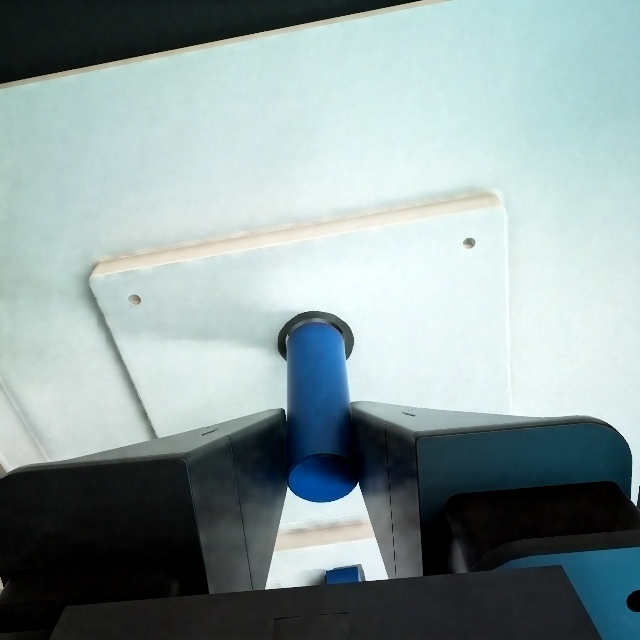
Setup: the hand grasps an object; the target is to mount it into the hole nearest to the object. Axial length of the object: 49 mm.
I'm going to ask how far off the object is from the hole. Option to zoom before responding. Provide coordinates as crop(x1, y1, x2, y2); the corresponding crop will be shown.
crop(190, 240, 440, 490)
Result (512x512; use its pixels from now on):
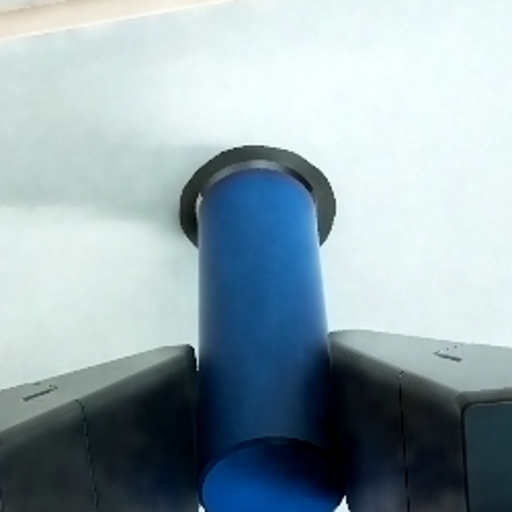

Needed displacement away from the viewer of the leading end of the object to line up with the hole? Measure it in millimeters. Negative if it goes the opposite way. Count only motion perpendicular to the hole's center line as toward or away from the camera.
2

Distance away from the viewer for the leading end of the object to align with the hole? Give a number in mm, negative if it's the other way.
2

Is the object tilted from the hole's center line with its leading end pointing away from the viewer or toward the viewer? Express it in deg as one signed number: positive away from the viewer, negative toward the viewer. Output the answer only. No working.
-0.3

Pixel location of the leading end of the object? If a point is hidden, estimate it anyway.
(256, 213)

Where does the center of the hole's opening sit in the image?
(257, 210)

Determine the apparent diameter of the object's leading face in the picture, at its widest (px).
117

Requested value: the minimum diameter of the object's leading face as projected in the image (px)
92

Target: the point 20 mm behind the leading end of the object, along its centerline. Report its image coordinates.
(261, 310)

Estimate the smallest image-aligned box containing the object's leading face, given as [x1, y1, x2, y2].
[198, 166, 315, 258]

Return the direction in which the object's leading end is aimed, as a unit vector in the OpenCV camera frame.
[-0.04, -0.58, 0.82]

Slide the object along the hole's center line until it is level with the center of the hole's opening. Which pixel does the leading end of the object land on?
(256, 200)

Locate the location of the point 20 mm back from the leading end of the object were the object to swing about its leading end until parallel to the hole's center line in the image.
(260, 310)
